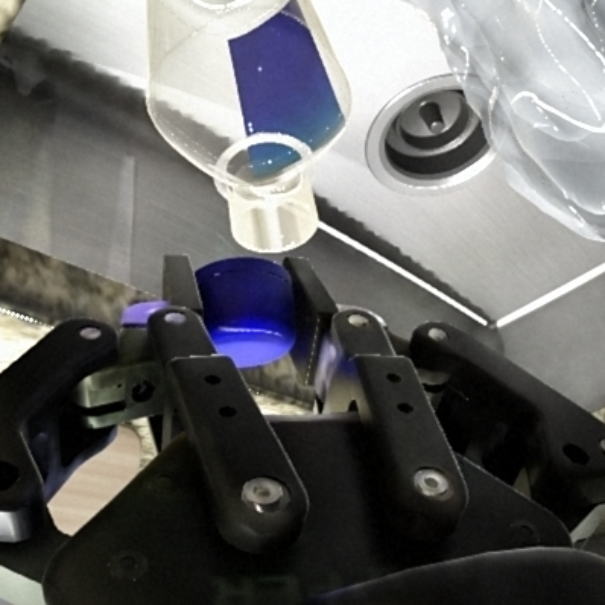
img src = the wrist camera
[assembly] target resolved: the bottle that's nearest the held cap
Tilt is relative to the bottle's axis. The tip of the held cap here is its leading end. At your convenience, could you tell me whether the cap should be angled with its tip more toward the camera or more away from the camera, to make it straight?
Away
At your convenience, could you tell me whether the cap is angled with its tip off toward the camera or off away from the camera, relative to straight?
Toward
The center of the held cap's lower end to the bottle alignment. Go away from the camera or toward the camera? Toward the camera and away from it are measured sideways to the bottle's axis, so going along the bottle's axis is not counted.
toward
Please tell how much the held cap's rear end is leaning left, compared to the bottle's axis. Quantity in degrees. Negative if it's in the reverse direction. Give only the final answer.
0
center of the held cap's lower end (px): [238, 285]
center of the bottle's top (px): [275, 225]
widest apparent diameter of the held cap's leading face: 106 px
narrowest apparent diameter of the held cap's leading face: 53 px
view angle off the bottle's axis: 51°
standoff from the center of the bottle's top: 15.2 mm
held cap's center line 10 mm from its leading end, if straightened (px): [241, 316]
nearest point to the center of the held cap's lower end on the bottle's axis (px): [282, 269]
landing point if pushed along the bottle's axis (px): [233, 242]
